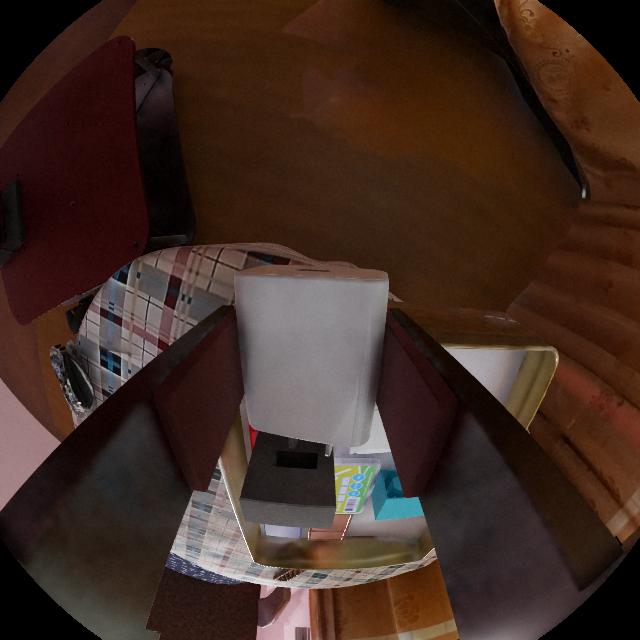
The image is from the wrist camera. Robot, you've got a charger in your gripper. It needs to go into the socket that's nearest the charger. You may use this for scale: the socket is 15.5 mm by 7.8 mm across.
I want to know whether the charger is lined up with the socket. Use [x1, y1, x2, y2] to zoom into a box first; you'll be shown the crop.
[210, 310, 390, 490]
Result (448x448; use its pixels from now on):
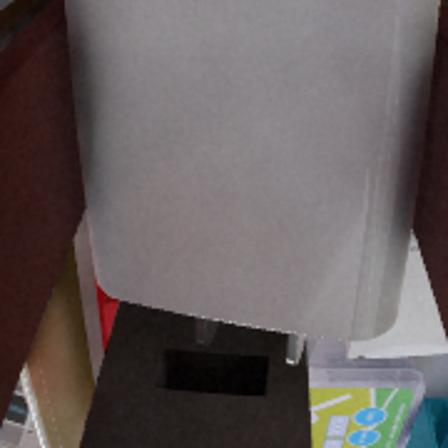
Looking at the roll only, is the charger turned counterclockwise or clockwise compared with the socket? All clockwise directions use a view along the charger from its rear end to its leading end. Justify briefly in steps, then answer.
Across its leading end, its midline runs from x=203, y=338 to x=300, y=358
Matched to the socket, that would run from x=200, y=347 to x=301, y=349
So it's rolled about 15° clockwise
=> Clockwise
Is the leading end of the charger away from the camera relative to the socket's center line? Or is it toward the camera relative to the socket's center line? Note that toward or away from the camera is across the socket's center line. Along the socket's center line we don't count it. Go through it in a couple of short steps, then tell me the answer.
Leading end at x=251, y=349, socket at x=213, y=372
Gap along the axis ≈ 3.2 mm
Pushed straight in, it lands at x=249, y=363
Its miss has a component of 11.2 px away from the camera
Scale that way ≈ 5.09 px/mm
Offset = 11.2 / 5.09 = 2.2 mm
=> Away
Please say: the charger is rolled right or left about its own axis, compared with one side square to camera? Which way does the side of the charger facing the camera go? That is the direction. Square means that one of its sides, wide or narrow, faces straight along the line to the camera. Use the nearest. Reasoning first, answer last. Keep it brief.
Across its leading end, its midline runs from x=203, y=338 to x=300, y=358
Square to the camera, that would run from x=200, y=348 to x=301, y=348
So it's rolled about 16° left
=> Left
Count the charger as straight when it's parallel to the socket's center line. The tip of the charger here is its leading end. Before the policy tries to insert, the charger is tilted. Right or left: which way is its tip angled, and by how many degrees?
Right, 3 degrees
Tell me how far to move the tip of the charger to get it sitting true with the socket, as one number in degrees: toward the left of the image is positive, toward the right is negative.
3°
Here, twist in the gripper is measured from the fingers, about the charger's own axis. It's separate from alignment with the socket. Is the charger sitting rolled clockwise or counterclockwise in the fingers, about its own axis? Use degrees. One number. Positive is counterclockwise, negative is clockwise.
-15
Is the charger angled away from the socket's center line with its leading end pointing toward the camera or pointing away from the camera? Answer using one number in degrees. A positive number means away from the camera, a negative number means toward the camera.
-1
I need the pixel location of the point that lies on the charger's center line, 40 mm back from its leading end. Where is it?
x=252, y=89
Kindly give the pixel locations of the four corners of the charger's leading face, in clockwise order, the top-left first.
x=209, y=326, x=304, y=345, x=296, y=372, x=196, y=351
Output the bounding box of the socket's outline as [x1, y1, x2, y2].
[154, 348, 269, 396]
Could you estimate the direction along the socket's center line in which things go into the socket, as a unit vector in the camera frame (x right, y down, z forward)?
[-0.07, 0.94, 0.32]
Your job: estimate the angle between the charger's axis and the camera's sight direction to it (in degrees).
44 degrees
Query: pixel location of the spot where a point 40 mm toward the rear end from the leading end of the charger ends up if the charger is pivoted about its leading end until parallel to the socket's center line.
x=272, y=92
